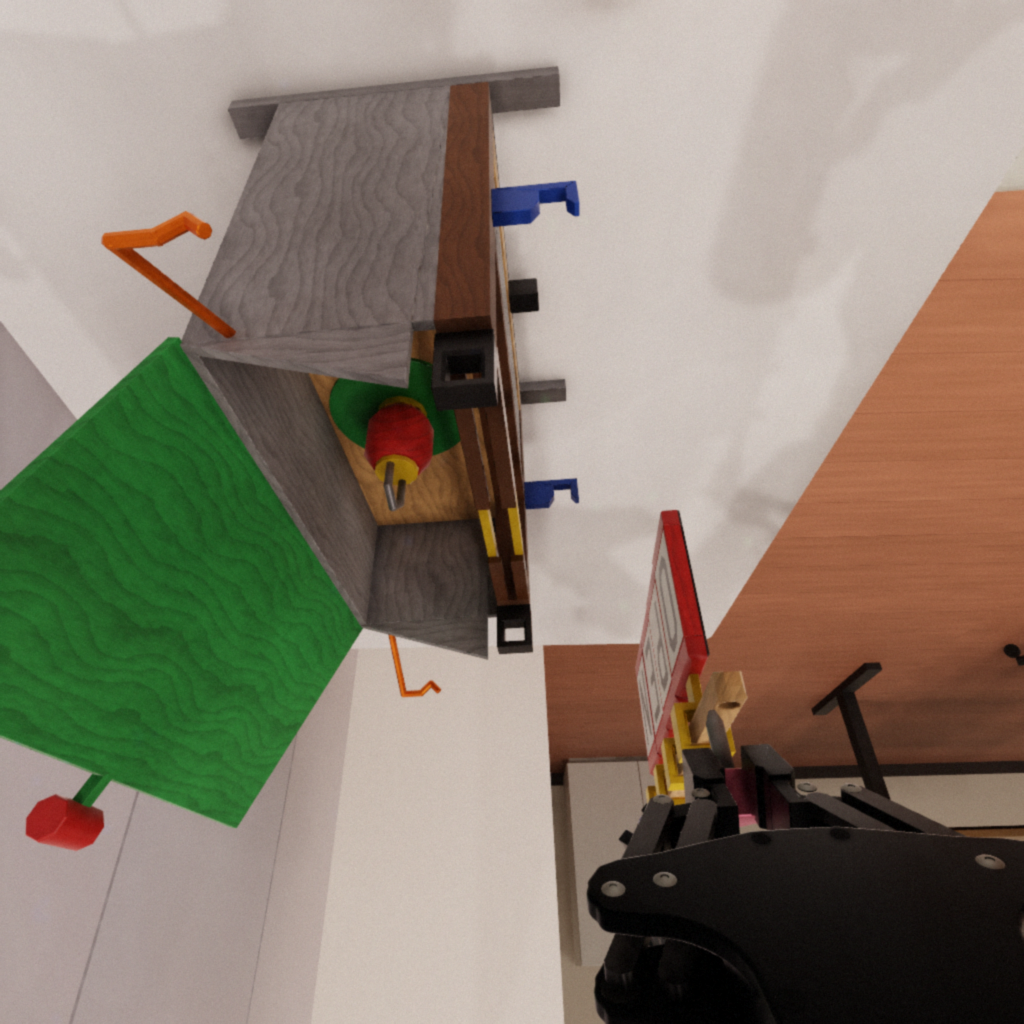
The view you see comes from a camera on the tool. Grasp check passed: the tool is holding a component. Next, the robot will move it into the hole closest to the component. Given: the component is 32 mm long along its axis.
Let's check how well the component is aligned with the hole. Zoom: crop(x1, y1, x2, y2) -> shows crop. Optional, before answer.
crop(640, 680, 780, 820)
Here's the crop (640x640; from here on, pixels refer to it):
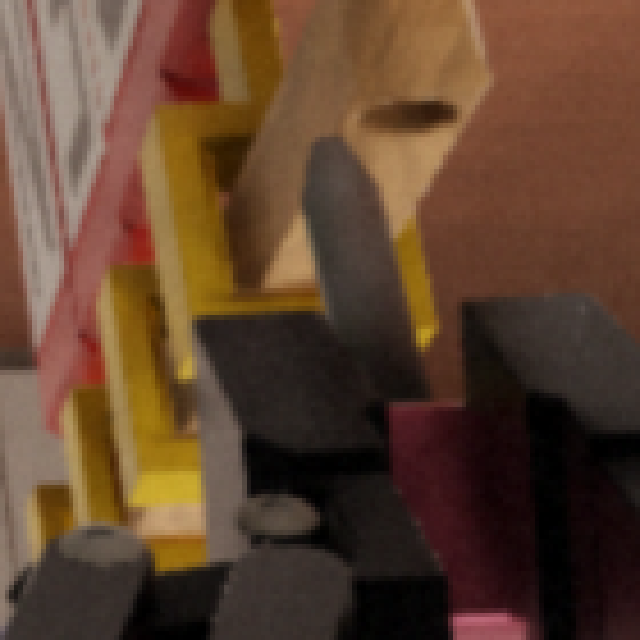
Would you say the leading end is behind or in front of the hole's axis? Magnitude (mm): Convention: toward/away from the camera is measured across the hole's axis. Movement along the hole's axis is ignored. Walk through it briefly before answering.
Leading end at x=327, y=140, hole at x=407, y=116
Gap along the axis ≈ 2.3 mm
Pushed straight in, it lands at x=320, y=106
Its miss has a component of 21.2 px toward the viewer
Scale that way ≈ 4.57 px/mm
Offset = 21.2 / 4.57 = 4.6 mm
Final answer: In front, 4.6 mm
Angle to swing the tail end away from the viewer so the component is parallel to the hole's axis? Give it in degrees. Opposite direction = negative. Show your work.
Leading end at x=327, y=140
20 mm back along its center line: x=399, y=446
If it were straight, that would be at x=390, y=451
The difference has a component of 3.5 px toward the viewer
At about 3.53 px/mm, that's 3.5 / 3.53 = 1.0 mm
Its tail end leans asin(1.0 / 20) = 3° that way, so its leading end points away from the viewer
Final answer: 3
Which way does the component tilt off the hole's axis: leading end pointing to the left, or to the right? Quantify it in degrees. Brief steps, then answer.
Leading end at x=327, y=140
20 mm back along its center line: x=399, y=446
If it were straight, that would be at x=390, y=451
The difference has a component of 9.5 px to the right
At about 16.23 px/mm, that's 9.5 / 16.23 = 0.6 mm
Its tail end leans asin(0.6 / 20) = 2° that way, so its leading end points to the left
Final answer: Left, 2°
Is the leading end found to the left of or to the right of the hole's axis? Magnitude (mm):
Left, 5.6 mm
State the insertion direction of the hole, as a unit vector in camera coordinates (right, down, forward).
[-0.02, -0.82, 0.58]
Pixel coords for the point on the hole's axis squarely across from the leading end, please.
x=415, y=150
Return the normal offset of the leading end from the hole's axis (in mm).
7.2 mm
